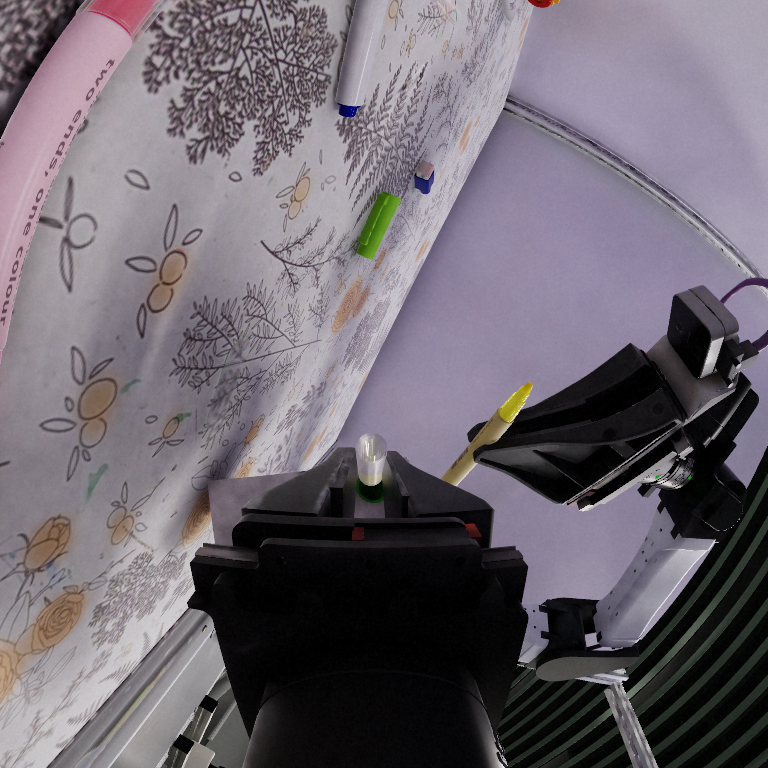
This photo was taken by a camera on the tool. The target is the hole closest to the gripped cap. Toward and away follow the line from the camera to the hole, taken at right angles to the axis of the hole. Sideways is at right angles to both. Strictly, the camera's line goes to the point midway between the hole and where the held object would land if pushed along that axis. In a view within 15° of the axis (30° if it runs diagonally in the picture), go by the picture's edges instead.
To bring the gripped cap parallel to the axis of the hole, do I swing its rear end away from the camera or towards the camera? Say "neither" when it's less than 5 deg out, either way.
Away
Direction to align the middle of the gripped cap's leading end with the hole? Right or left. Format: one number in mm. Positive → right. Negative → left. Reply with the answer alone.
+4.2
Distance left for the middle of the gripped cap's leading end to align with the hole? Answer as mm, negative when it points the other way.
-4.2
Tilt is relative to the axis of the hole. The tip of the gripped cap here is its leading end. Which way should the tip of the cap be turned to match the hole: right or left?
Left
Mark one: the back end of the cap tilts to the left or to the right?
left
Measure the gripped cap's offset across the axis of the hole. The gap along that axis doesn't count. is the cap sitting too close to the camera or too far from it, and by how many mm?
too far from the camera, 1.0 mm
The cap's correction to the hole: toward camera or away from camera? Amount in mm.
Toward camera, 1.0 mm.
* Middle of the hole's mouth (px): (372, 487)
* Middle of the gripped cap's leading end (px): (370, 474)
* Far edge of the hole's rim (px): (378, 477)
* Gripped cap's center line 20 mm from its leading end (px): (371, 462)
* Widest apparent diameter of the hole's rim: 28 px
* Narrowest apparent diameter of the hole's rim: 24 px
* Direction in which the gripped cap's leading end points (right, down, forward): [-0.04, 0.49, 0.87]
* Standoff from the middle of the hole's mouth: 9.5 mm
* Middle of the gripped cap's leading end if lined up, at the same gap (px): (377, 479)
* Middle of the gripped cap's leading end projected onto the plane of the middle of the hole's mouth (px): (366, 482)
